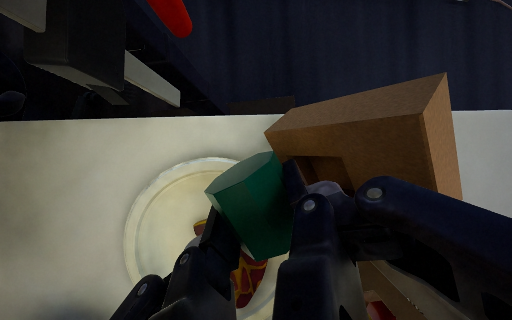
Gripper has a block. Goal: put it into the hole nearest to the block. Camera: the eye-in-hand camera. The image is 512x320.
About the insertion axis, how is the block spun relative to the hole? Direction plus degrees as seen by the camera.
CCW 8°
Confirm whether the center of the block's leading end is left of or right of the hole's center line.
Left
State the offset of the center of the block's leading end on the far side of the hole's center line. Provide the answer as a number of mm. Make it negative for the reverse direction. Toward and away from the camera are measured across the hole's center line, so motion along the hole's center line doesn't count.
-5.4
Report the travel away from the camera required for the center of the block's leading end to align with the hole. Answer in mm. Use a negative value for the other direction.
5.4
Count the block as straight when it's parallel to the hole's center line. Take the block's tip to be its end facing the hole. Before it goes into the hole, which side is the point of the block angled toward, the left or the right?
It's angled toward the right.
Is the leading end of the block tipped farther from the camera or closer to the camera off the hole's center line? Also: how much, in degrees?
Farther, 1°
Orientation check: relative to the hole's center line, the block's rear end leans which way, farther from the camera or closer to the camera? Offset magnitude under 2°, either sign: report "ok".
ok
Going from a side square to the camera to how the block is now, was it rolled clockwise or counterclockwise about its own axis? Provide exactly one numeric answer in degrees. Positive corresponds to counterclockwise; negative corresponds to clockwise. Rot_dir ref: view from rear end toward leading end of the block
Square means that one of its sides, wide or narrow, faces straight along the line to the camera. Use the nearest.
-24
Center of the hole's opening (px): [322, 182]
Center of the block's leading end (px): [282, 181]
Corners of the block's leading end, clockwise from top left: [257, 152], [275, 150], [308, 212], [287, 207]
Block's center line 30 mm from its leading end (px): [241, 215]
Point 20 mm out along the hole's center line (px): [304, 205]
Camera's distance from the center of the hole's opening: 13.1 cm
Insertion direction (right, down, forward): [0.66, -0.61, 0.44]
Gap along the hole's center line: 20.1 mm
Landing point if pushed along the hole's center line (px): [301, 160]
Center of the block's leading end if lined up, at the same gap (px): [304, 206]
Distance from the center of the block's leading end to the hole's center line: 18.9 mm
